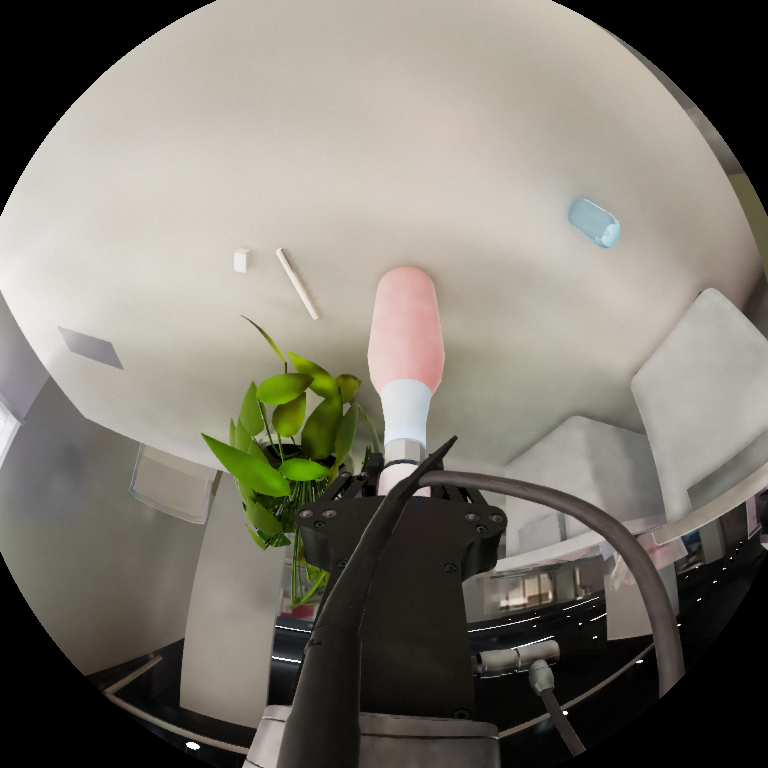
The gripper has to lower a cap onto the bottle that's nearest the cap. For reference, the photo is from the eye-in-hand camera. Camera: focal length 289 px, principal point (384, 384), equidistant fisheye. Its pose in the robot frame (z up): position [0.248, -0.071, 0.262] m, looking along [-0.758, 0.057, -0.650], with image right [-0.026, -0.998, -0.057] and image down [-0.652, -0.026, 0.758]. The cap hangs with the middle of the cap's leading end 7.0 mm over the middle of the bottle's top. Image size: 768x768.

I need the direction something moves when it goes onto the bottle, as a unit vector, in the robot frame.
[0.00, 0.00, -1.00]
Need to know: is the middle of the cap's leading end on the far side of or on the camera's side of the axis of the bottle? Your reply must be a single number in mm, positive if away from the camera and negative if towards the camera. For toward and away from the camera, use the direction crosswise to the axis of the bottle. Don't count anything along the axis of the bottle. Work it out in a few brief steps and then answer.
Leading end at (404, 479), bottle at (404, 467)
Gap along the axis ≈ 7.0 mm
Pushed straight on, it lands at (405, 468)
Its miss has a component of 1.3 px away from the camera
Scale that way ≈ 0.67 px/mm
Offset = 1.3 / 0.67 = 1.9 mm
Answer: 1.9
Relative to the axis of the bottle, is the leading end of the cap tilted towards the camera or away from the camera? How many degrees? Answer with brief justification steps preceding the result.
If it were straight, the cap would be seen about 68° from end-on
It's seen about 53° from end-on
Its rear end leans 68 - 53 = 15° towards the camera, so its leading end points away from the camera
Answer: 15 degrees away
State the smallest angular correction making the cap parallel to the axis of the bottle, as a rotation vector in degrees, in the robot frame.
[1, -15, 0]
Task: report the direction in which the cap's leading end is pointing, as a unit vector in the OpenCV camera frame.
[0.08, -0.56, 0.82]
